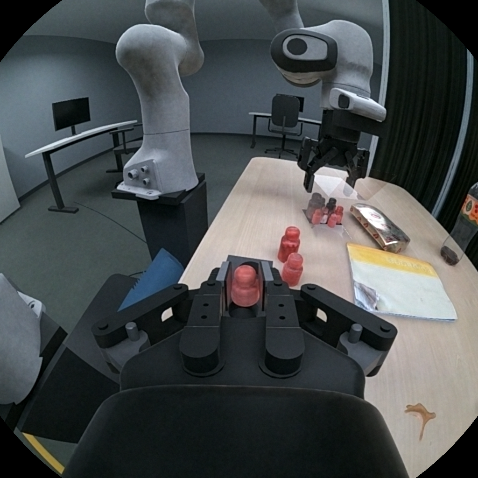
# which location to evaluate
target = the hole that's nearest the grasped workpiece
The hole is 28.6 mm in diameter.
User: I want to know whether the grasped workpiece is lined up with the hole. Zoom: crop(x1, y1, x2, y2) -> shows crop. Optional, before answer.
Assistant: crop(200, 240, 300, 340)
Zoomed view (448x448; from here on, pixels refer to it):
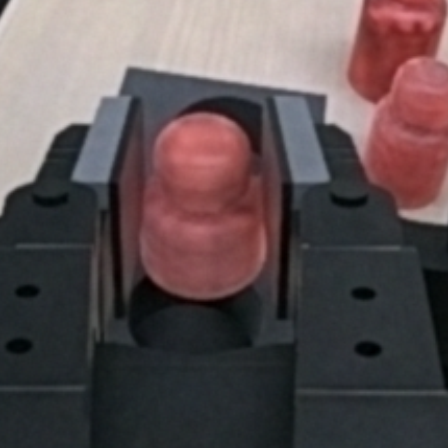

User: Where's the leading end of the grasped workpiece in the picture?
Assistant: [203, 253]

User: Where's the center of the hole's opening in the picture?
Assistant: [195, 314]

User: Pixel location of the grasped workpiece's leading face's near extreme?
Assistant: [197, 300]

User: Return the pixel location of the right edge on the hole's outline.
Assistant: [264, 320]

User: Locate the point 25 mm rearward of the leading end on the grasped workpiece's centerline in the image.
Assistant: [202, 154]

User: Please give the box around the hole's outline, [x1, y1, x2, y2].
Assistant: [126, 259, 264, 373]

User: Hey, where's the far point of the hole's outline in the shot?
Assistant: [201, 259]

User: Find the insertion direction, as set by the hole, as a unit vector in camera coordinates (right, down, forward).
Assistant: [-0.04, 0.80, 0.60]

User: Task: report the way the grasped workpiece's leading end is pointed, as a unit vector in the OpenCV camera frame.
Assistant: [0.02, 0.84, 0.54]

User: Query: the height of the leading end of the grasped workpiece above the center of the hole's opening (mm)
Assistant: 23.2 mm

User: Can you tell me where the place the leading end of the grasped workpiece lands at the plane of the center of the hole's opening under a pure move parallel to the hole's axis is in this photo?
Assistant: [195, 320]

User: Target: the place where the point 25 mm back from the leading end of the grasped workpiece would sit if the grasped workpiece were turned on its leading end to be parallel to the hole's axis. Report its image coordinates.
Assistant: [212, 162]

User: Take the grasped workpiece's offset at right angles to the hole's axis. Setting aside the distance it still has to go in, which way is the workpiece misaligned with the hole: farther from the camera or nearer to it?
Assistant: Nearer

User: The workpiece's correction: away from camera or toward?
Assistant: Away from the camera.

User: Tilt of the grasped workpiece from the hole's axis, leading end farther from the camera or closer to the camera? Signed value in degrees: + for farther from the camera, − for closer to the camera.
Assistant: -3.8

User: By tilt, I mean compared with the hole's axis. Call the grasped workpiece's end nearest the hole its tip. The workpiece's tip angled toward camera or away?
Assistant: toward

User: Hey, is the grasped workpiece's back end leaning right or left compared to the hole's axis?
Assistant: Left
